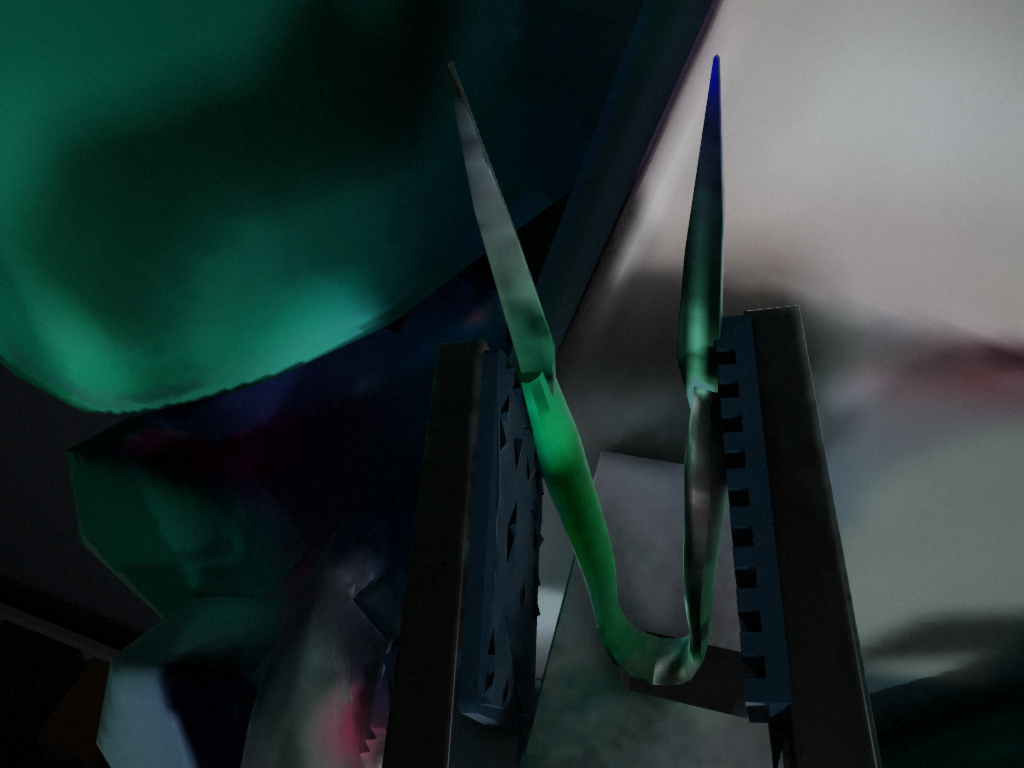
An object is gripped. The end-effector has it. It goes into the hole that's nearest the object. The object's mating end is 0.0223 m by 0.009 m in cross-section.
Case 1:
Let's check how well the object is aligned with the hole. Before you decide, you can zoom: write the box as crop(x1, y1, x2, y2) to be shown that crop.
crop(390, 298, 860, 768)
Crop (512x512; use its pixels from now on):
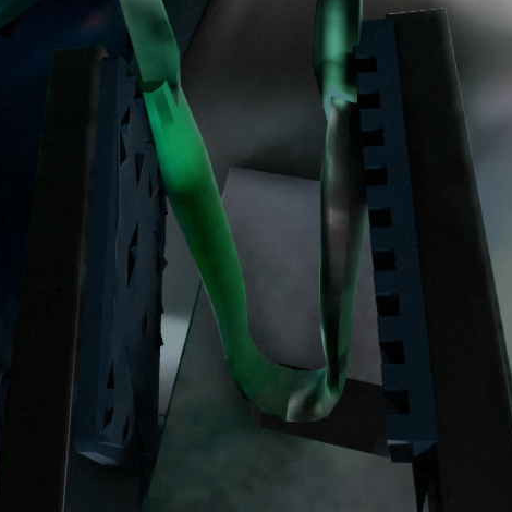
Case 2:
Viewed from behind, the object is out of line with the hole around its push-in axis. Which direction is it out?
Clockwise
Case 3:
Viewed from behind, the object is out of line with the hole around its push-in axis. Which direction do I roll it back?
Counterclockwise
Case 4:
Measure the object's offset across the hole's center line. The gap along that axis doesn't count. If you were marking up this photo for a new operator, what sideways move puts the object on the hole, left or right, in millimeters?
Right, 6 mm
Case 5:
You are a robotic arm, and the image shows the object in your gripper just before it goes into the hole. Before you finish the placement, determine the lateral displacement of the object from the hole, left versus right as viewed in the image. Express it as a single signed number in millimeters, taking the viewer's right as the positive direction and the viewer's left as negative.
-6 mm
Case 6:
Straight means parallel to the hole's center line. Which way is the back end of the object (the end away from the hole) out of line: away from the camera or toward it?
Toward it
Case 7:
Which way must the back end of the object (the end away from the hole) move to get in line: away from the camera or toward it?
Away from the camera
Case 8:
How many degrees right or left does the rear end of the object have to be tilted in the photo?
7.7° right.
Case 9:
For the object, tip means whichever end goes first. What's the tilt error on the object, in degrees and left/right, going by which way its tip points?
7.7° right
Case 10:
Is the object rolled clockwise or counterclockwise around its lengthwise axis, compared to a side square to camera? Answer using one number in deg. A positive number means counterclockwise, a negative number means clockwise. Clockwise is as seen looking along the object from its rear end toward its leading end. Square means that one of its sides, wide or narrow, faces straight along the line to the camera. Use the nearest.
-16.7
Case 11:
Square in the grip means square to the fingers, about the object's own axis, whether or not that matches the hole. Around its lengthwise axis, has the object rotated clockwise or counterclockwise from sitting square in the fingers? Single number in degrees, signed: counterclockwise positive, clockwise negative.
-9.1
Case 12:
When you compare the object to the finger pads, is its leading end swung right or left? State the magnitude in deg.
3.1° left
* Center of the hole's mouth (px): (325, 406)
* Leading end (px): (293, 399)
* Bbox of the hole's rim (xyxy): [249, 363, 403, 454]
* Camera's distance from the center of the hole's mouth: 16.1 cm
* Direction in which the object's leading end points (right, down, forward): [0.19, 0.72, 0.67]
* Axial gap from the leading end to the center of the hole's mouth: 2 mm
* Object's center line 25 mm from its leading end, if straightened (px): (305, 319)
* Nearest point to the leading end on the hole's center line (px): (326, 401)
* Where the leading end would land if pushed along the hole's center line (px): (292, 404)
